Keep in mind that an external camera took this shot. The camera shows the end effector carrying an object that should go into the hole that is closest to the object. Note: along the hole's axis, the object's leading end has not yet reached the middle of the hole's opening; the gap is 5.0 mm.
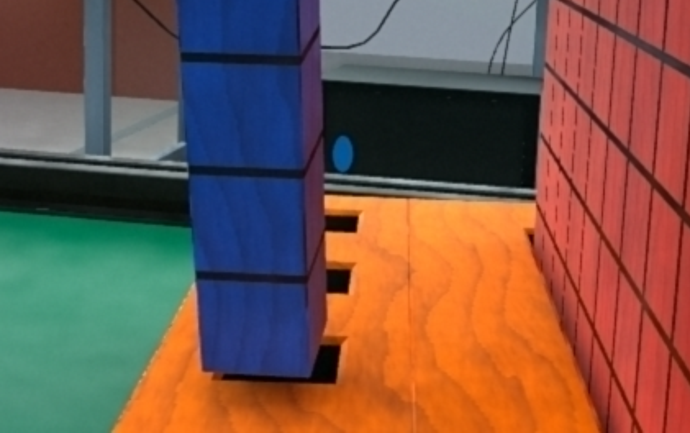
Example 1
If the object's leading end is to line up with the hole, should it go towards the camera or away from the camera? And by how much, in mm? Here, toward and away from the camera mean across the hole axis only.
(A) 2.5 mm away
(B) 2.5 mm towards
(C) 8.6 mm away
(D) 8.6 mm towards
C
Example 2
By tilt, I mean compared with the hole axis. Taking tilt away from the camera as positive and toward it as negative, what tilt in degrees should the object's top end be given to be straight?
+10°
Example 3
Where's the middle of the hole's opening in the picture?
(283, 357)
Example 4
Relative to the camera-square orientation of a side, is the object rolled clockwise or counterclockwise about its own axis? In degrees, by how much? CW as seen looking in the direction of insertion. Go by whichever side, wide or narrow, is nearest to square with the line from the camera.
Clockwise, 13 deg
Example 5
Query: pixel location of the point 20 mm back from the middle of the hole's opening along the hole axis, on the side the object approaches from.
(287, 218)
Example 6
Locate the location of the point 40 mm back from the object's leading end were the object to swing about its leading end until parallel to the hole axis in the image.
(274, 44)
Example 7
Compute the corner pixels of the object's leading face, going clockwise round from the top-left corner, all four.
(227, 316), (327, 321), (310, 379), (200, 373)
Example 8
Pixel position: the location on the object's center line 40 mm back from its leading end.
(253, 56)
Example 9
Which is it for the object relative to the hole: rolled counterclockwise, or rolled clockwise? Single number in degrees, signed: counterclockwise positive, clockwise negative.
-5
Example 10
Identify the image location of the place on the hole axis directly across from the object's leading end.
(284, 322)
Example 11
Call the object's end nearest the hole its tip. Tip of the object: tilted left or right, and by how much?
Right by 3°
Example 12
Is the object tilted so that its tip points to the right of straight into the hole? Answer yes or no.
yes
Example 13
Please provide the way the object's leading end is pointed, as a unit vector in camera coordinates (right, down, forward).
[-0.01, 0.94, 0.34]
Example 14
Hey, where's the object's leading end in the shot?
(266, 346)
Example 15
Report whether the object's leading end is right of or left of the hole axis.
Left
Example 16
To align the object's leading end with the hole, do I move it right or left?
Right
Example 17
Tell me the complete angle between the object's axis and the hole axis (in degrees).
11 deg
